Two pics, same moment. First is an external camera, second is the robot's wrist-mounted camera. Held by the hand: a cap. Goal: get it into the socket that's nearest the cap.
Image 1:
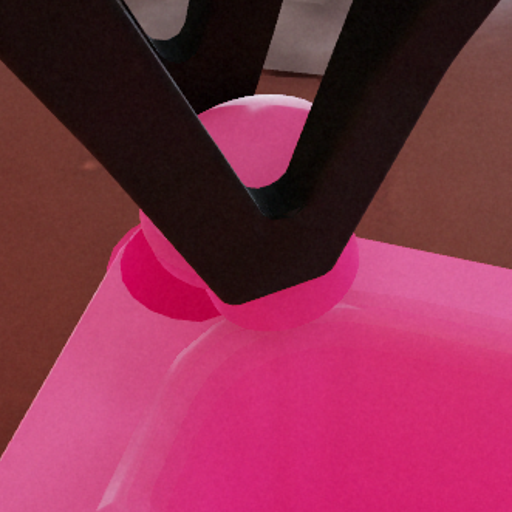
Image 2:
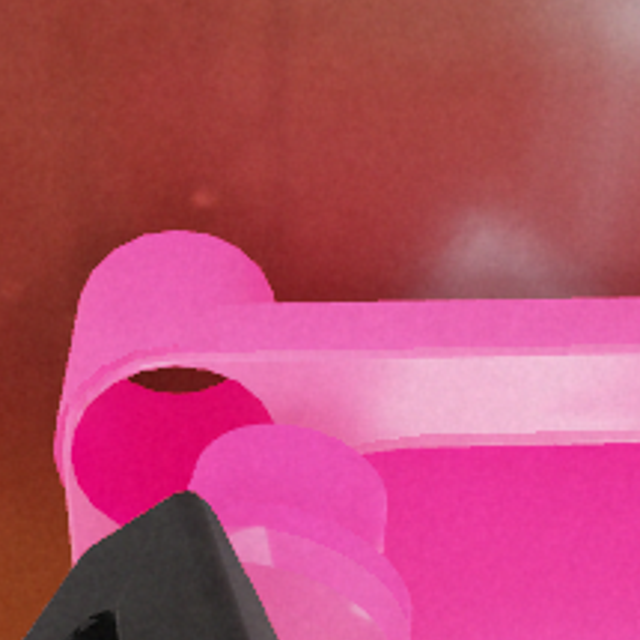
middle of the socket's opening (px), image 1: [202, 263]
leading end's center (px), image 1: [283, 267]
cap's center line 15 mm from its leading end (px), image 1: [253, 196]
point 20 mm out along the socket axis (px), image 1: [198, 153]
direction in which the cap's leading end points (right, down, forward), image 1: [0.23, 0.57, 0.79]
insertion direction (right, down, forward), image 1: [-0.05, 0.69, 0.73]
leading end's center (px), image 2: [289, 493]
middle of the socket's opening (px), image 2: [175, 455]
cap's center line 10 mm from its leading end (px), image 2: [274, 565]
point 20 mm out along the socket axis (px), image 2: [174, 577]
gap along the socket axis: 4.7 mm
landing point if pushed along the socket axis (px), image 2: [286, 467]
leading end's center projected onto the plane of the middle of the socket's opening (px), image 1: [282, 291]

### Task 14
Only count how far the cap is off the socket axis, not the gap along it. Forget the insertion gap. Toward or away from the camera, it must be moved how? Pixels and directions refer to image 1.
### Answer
Away from the camera

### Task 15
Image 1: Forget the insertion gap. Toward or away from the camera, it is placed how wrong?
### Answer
Too much toward the camera

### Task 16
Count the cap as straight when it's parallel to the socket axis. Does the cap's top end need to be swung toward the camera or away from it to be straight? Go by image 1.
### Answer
The top end needs to be swung away from the camera.

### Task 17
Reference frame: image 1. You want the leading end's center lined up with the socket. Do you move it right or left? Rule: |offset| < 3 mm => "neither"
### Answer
left

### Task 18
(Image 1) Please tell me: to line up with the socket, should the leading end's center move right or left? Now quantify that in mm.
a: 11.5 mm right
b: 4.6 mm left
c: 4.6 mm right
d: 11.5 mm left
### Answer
d

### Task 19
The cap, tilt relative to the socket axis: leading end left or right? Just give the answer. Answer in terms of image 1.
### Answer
right

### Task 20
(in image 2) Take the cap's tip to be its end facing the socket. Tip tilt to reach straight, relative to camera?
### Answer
11° away from the camera.

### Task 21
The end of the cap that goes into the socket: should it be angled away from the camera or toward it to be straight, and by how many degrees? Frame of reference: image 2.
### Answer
Away from the camera, 11°

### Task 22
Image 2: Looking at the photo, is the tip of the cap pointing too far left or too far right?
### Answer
It's pointing too far right.

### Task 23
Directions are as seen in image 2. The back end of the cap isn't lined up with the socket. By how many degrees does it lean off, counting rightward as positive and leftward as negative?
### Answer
-15°
